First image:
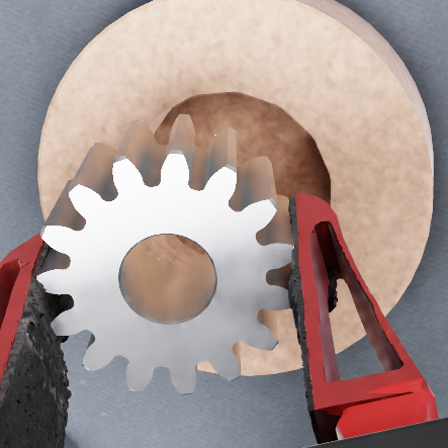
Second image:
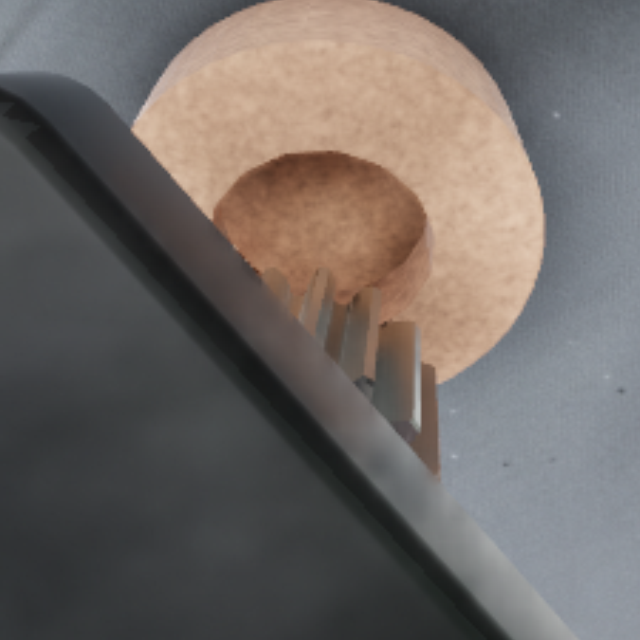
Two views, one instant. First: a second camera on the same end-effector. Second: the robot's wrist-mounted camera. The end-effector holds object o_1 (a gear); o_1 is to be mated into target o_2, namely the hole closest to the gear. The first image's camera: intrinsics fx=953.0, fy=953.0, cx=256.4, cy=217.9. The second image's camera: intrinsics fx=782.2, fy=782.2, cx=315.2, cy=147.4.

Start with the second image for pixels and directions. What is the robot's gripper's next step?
Swing the gear's tail end 4.8 degrees right and 10.4 degrees away from the camera, pivoting on its leading end. Move the gear 4.3 mm toward the camera. Then guide it straight in.
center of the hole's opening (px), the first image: [228, 194]
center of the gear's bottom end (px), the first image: [176, 225]
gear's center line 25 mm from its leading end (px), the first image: [168, 278]
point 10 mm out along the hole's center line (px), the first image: [218, 208]
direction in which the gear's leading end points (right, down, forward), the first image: [-0.03, -0.33, 0.94]
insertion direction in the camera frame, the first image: [0.17, -0.30, 0.94]
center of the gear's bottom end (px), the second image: [306, 381]
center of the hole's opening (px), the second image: [320, 250]
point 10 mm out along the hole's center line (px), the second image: [318, 281]
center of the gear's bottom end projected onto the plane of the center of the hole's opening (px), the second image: [316, 267]
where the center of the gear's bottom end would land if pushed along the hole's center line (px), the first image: [212, 181]
